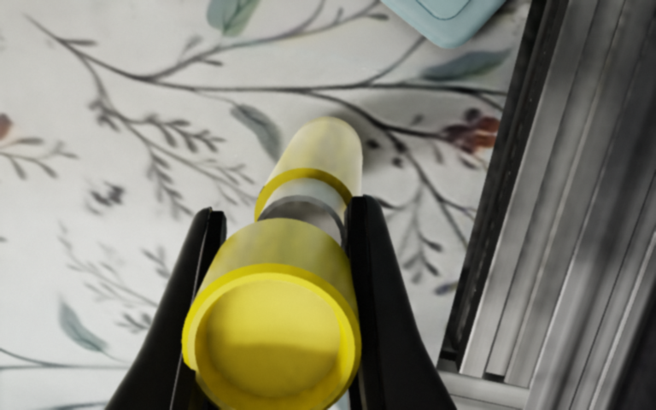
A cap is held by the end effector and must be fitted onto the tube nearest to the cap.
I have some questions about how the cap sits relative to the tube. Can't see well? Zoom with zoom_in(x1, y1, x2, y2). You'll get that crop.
zoom_in(170, 150, 420, 400)
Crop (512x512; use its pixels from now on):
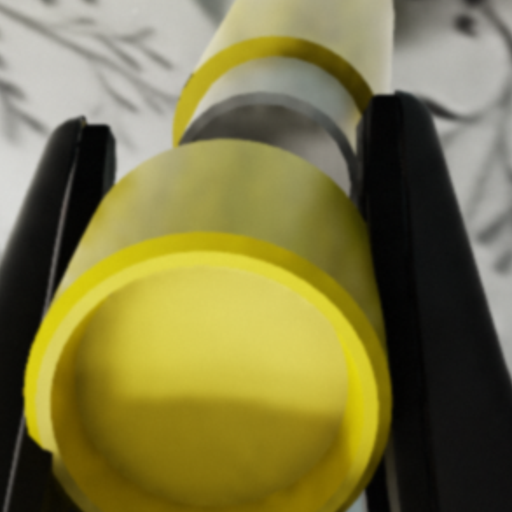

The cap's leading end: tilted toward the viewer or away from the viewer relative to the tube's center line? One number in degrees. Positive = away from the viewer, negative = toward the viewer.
2.0

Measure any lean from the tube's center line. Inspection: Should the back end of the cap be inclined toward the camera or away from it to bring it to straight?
The back end should be inclined 2.0° away from the camera.

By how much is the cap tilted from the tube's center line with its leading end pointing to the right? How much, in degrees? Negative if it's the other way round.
-3.3

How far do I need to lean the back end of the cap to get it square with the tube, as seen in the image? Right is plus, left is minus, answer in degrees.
-3.3°

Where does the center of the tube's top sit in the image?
(264, 186)

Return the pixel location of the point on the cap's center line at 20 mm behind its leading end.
(209, 395)

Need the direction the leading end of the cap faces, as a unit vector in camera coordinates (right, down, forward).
[0.00, -0.27, 0.96]

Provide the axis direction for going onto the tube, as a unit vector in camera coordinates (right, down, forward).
[0.06, -0.29, 0.96]

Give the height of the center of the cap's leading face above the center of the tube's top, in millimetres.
24.4 mm

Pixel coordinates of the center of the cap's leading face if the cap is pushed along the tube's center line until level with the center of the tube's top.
(259, 186)
